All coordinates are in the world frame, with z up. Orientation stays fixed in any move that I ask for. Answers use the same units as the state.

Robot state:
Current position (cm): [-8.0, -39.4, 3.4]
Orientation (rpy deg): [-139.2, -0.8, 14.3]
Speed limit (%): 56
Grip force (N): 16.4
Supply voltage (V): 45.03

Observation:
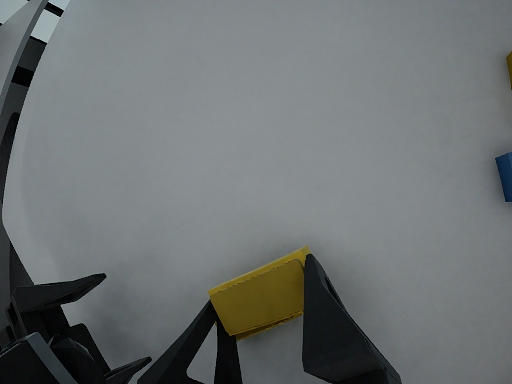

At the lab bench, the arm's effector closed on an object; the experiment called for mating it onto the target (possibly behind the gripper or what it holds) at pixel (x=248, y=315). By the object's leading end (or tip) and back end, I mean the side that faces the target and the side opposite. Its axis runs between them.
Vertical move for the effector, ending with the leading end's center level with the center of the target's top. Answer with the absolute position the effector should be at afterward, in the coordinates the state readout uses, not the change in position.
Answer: [-8.0, -39.4, 3.2]
